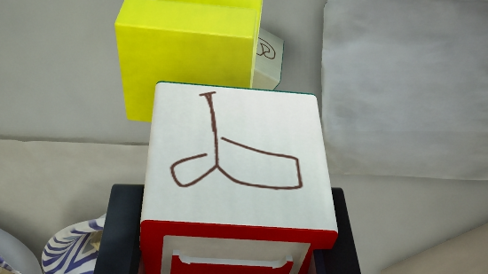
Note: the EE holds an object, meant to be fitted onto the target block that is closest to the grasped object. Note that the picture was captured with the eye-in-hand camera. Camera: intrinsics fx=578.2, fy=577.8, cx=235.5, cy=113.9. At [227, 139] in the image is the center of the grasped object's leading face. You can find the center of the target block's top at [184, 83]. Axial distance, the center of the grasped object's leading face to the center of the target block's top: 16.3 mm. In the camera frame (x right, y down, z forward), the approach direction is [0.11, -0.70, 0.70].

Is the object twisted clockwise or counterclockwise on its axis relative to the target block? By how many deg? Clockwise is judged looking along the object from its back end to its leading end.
Clockwise, 5.1°
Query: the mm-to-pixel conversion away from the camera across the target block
3.3
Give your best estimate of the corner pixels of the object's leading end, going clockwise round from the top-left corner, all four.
[156, 79], [317, 93], [286, 188], [151, 179]
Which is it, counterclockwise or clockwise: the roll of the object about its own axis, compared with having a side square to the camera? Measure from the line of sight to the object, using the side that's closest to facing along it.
Clockwise
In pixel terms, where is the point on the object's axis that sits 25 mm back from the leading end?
[229, 249]
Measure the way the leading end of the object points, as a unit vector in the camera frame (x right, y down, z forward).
[-0.02, -0.73, 0.69]
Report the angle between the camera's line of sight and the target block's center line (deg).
43.5°
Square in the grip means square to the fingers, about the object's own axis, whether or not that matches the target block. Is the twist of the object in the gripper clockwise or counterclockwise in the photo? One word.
clockwise
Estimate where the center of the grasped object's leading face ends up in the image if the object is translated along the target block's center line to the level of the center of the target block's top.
[237, 85]
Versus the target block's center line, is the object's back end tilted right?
Yes
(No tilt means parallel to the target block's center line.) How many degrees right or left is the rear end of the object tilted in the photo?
7.7° right.
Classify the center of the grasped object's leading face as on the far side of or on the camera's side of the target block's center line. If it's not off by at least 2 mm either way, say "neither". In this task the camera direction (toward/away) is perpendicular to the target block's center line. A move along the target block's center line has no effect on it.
Camera's side
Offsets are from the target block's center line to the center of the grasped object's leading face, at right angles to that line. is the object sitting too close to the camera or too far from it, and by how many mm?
too close to the camera, 2.6 mm
